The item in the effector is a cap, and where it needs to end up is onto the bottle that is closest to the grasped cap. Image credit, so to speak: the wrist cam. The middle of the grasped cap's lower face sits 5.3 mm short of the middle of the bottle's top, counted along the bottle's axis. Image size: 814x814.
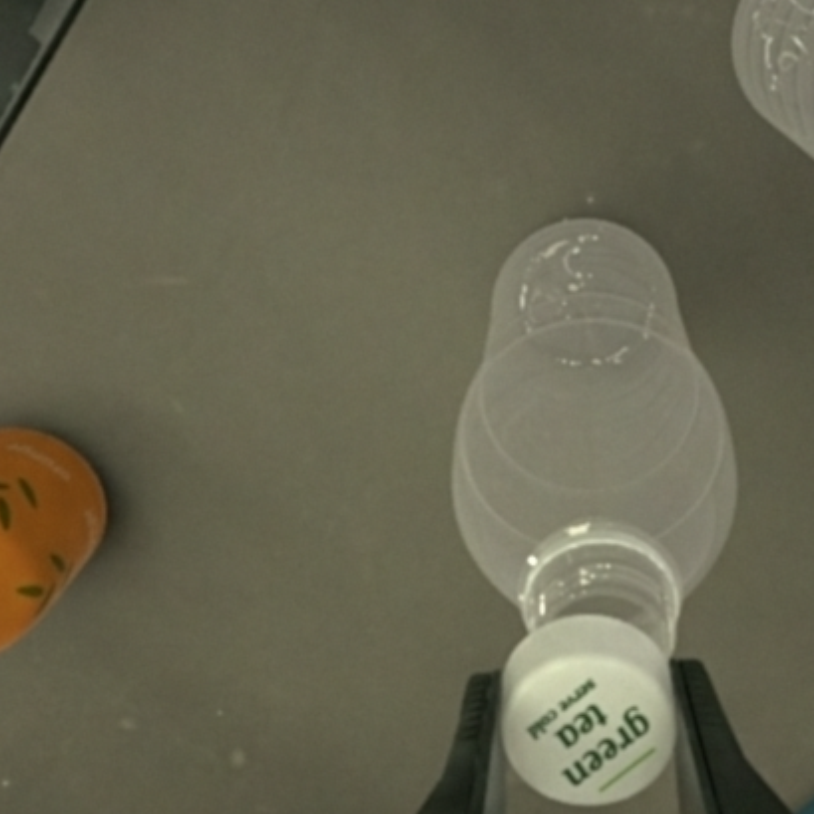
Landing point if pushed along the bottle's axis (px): (586,670)
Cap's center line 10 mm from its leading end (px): (589,725)
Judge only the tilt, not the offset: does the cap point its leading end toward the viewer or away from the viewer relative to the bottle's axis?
Away
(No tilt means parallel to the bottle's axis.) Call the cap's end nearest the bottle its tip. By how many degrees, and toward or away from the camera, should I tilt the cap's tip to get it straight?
4 degrees, toward the camera.
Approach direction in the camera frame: [0.03, -0.34, 0.94]
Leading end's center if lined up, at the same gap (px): (604,666)
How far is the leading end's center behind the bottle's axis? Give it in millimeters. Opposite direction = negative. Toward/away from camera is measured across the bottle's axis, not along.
5.0
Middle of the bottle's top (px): (603,647)
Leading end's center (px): (586,689)
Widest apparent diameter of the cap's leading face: 171 px
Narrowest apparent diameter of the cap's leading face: 147 px
